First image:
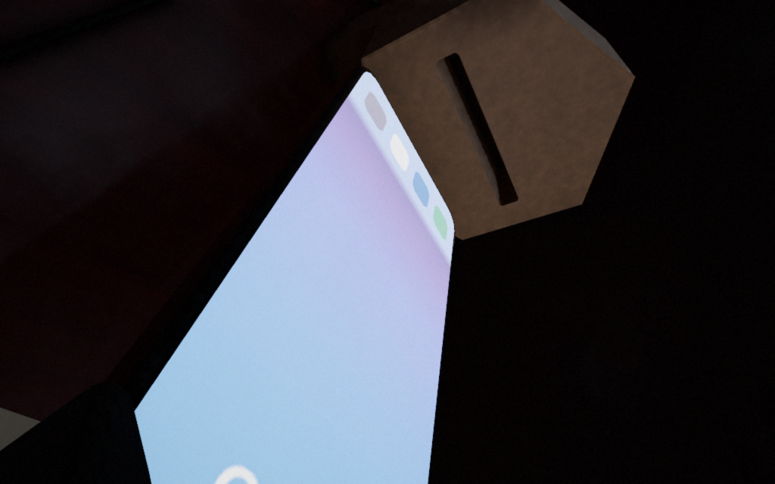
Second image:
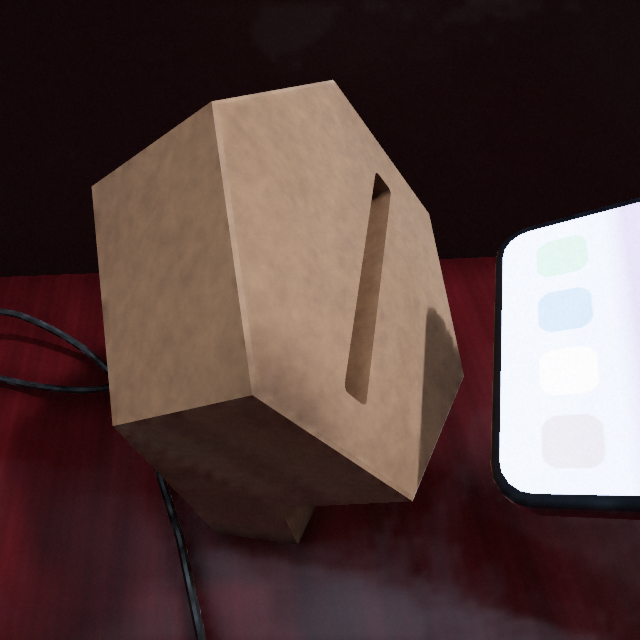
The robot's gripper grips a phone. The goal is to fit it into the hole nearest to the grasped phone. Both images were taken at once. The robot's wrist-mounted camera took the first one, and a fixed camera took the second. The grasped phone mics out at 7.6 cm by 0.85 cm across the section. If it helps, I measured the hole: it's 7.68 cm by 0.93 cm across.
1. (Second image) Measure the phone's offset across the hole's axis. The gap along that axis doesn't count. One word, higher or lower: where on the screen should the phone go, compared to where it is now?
higher

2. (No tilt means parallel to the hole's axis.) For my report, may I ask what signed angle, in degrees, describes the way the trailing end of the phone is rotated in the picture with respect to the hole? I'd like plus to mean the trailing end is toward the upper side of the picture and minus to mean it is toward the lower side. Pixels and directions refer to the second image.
-4°

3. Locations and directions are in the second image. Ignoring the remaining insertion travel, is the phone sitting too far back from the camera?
Yes.
